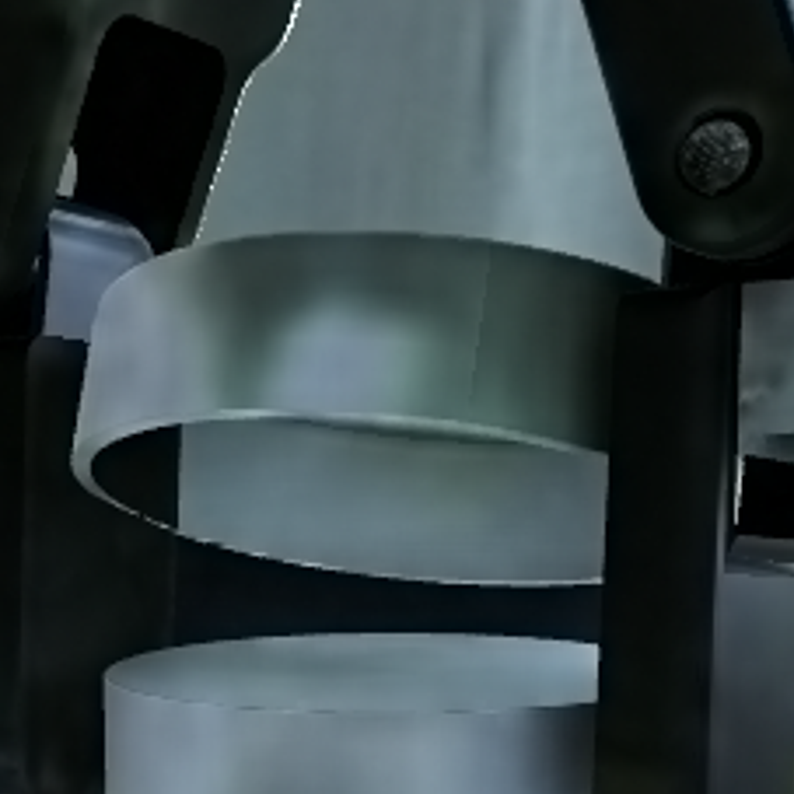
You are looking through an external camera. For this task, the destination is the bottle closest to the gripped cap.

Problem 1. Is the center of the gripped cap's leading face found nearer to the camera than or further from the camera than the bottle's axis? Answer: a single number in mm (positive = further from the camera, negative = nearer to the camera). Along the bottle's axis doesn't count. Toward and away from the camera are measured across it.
0
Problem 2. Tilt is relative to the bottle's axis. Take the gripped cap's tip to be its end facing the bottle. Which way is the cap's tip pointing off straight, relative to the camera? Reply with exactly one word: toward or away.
toward
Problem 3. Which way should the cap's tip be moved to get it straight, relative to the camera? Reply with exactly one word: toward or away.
away
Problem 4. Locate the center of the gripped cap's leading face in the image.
[390, 508]
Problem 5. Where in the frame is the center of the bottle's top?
[384, 667]
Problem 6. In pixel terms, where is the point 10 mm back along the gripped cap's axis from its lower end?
[408, 383]
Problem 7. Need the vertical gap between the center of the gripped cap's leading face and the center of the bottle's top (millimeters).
12 mm
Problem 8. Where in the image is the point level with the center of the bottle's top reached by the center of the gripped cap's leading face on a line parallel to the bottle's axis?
[388, 667]
